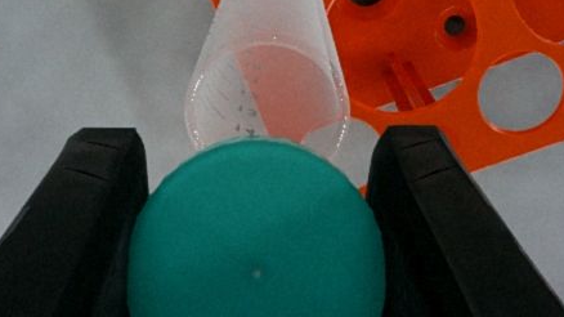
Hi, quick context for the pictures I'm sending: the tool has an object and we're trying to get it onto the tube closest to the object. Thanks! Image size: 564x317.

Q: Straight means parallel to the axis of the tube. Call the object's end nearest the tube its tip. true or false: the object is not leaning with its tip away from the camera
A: false
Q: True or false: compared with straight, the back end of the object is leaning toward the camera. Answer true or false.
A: true
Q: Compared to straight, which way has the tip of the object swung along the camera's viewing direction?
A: Away from the camera
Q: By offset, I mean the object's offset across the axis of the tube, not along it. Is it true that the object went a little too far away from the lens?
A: Yes
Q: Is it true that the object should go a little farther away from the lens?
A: No
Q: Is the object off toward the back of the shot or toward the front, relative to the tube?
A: Toward the back
